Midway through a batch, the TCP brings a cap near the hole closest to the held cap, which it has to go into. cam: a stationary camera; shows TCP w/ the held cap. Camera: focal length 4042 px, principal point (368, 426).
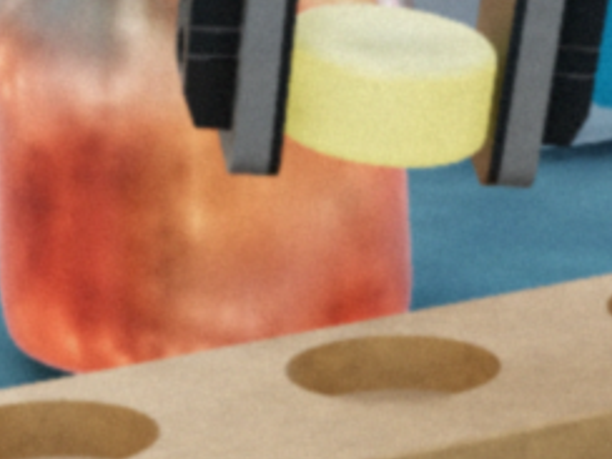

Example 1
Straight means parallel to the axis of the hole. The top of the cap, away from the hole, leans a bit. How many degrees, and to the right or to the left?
8.4° to the right
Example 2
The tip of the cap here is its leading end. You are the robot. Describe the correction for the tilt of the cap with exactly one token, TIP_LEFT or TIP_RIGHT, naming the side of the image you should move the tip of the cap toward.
TIP_RIGHT
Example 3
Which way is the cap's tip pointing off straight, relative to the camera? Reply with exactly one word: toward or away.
away
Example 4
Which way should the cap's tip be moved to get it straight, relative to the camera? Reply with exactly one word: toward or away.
toward
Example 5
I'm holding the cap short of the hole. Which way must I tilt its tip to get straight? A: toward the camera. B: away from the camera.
A
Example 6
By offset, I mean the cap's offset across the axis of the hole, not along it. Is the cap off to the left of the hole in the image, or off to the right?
It's off to the left.
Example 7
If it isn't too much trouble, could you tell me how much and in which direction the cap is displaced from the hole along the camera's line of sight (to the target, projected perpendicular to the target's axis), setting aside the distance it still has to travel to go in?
4.1 mm toward the camera
